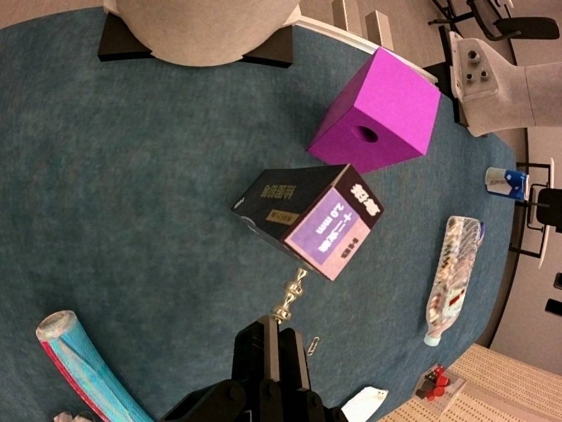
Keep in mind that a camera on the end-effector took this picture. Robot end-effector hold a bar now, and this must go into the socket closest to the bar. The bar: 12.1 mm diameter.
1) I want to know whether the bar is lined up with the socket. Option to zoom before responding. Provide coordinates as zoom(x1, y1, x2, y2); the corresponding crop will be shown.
zoom(220, 80, 480, 340)
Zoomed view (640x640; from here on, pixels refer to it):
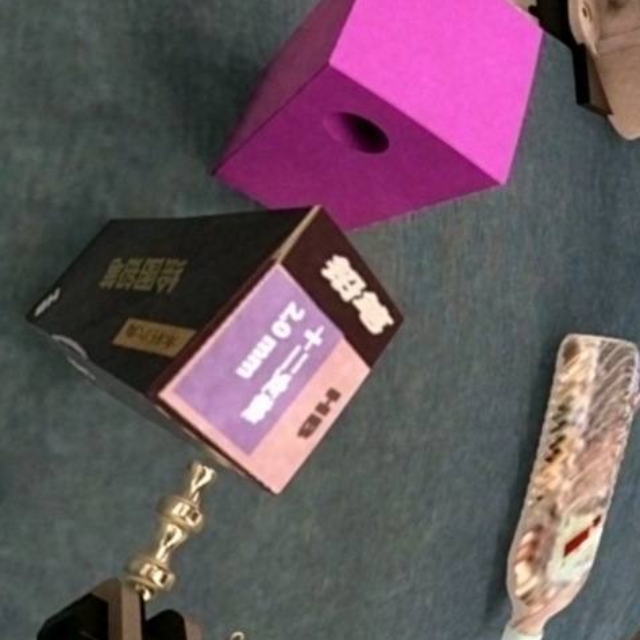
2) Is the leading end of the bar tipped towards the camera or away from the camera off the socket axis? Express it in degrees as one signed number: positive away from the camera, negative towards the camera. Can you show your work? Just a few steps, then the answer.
If it were straight, the bar would be seen about 96° from end-on
It's seen about 74° from end-on
Its back end leans 96 - 74 = 22° towards the camera, so its leading end points away from the camera
So: 22
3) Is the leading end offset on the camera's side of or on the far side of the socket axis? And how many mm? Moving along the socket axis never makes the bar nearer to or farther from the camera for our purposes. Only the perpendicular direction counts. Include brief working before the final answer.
Leading end at [204, 464], socket at [355, 133]
Gap along the axis ≈ 90.6 mm
Pushed straight in, it lands at [351, 144]
Its miss has a component of 11.7 px away from the camera
Scale that way ≈ 1.75 px/mm
Offset = 11.7 / 1.75 = 6.7 mm
So: far side, 6.7 mm
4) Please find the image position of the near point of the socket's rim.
[362, 117]
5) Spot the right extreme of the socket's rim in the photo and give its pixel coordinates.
[388, 147]
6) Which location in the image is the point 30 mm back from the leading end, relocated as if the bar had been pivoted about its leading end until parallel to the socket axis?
[150, 570]
